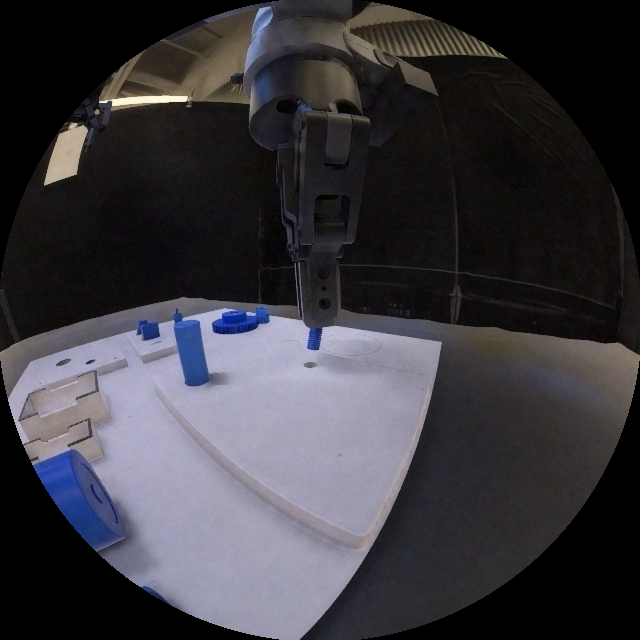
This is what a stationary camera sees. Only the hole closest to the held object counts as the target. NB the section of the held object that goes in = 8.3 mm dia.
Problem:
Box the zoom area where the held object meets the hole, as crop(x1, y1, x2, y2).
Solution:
crop(270, 300, 370, 400)
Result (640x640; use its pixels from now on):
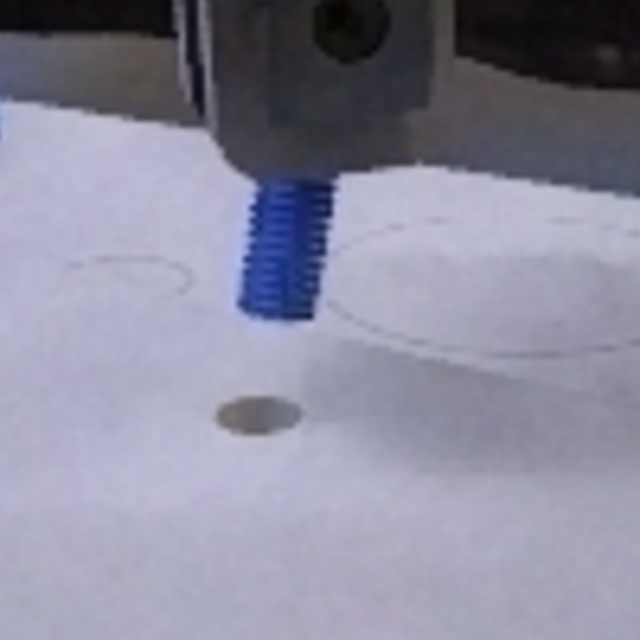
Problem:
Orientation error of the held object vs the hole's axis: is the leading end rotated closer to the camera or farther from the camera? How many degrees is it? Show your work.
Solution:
If it were straight, the held object would be seen about 69° from end-on
It's seen about 74° from end-on
Its top leans 74 - 69 = 5° farther from the camera, so its leading end points closer to the camera
Answer: closer, 5°
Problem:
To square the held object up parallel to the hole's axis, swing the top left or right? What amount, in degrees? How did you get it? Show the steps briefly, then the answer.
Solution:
Leading end at [276, 310]
10 mm back along its center line: [291, 214]
If it were straight, that would be at [273, 215]
The difference has a component of 17.6 px right
At about 10.21 px/mm, that's 17.6 / 10.21 = 1.7 mm
Its top leans asin(1.7 / 10) = 10° that way, so its leading end points left
Answer: left, 10°
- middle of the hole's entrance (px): [259, 414]
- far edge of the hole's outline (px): [258, 395]
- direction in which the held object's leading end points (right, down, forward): [-0.16, 0.98, 0.15]
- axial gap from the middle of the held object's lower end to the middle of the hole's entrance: 11.1 mm
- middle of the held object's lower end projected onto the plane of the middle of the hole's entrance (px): [278, 410]
